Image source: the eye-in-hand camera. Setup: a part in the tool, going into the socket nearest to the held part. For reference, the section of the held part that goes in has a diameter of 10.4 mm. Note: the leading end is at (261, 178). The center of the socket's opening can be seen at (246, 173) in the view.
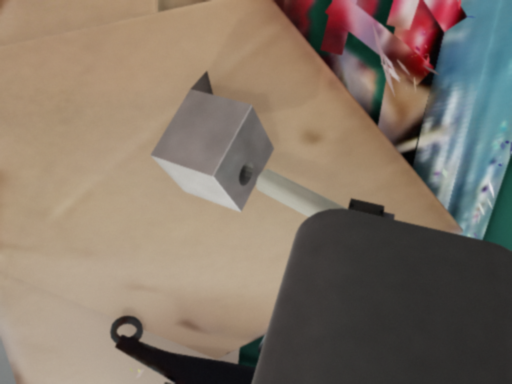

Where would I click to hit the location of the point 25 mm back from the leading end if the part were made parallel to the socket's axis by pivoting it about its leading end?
(312, 195)

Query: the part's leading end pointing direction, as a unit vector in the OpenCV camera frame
[-0.79, -0.43, 0.43]

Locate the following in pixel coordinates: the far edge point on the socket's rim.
(251, 175)

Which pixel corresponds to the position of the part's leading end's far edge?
(266, 180)

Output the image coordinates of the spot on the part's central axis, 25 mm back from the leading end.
(308, 203)

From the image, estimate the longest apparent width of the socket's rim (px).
25 px

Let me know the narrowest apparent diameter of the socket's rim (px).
12 px

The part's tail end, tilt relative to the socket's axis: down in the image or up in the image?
down

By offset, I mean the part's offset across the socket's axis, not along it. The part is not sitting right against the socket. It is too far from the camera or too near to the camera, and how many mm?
Too far from the camera, by 5 mm.

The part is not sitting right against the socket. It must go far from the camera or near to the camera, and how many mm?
Near to the camera, by 5 mm.

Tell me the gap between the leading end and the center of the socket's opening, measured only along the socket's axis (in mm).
6 mm

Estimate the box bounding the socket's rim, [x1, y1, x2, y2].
[239, 161, 252, 185]

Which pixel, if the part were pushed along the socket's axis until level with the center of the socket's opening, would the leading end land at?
(251, 175)
